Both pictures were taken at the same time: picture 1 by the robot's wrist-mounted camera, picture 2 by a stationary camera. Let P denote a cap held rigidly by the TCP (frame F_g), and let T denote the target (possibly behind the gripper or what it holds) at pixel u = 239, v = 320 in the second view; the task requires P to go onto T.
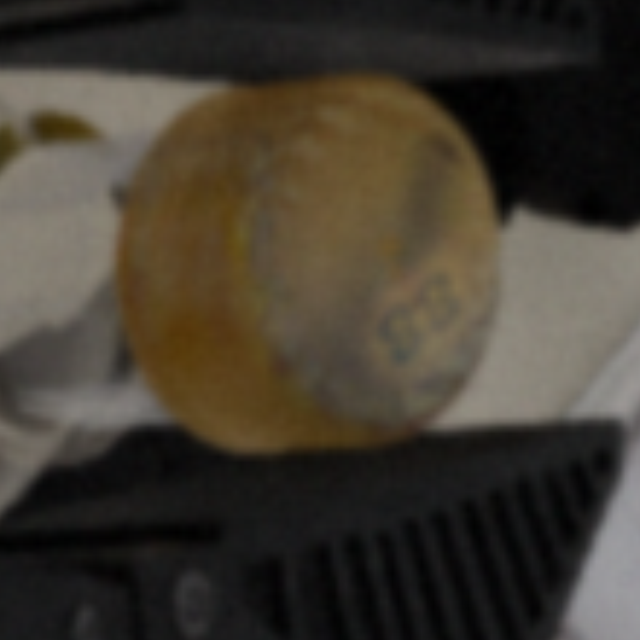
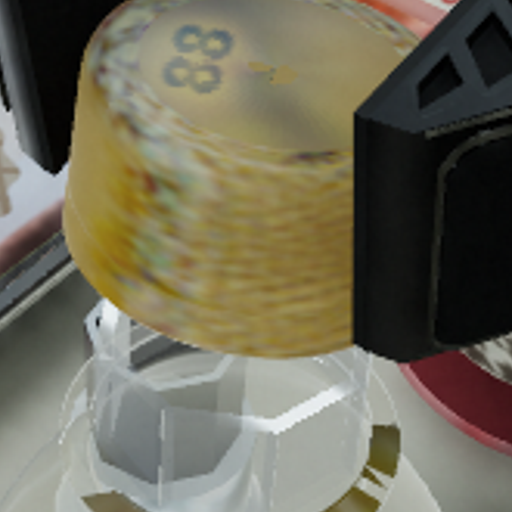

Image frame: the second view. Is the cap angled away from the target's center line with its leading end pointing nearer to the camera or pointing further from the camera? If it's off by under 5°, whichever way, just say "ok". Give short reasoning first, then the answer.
Leading end at [247, 239]
10 mm back along its center line: [265, 140]
If it were straight, that would be at [255, 150]
The difference has a component of 11.7 px further from the camera
At about 8.52 px/mm, that's 11.7 / 8.52 = 1.4 mm
Its rear end leans asin(1.4 / 10) = 8° that way, so its leading end points nearer to the camera
=> Nearer
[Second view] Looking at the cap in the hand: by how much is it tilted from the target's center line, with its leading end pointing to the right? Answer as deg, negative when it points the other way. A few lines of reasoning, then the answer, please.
Leading end at [247, 239]
10 mm back along its center line: [265, 140]
If it were straight, that would be at [255, 150]
The difference has a component of 9.5 px to the right
At about 12.6 px/mm, that's 9.5 / 12.6 = 0.8 mm
Its rear end leans asin(0.8 / 10) = 5° that way, so its leading end points to the left
=> -5
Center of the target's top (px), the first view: [170, 278]
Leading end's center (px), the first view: [251, 269]
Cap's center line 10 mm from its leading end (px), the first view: [329, 262]
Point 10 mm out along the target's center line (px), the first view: [256, 269]
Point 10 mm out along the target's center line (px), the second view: [245, 239]
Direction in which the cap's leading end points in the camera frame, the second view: [-0.16, 0.73, 0.66]
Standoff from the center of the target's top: 9.7 mm
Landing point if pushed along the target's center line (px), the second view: [241, 318]
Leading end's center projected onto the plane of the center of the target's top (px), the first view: [168, 278]
